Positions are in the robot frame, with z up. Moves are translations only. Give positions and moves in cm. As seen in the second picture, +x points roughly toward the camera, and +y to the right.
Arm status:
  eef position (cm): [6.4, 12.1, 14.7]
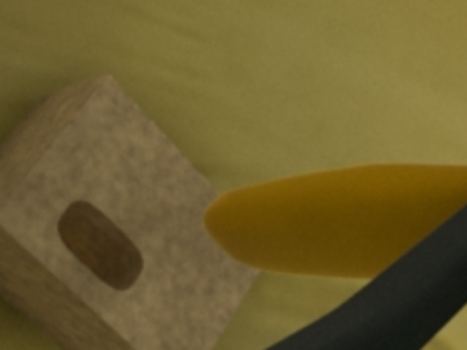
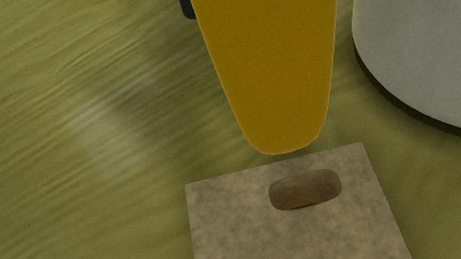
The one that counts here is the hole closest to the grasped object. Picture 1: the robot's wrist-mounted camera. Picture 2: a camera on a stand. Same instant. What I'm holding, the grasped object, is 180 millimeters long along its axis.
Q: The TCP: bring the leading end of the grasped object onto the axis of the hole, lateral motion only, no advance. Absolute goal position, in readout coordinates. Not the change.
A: [5.9, 12.5, 14.7]
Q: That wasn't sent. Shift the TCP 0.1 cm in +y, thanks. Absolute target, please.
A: [6.4, 12.2, 14.7]
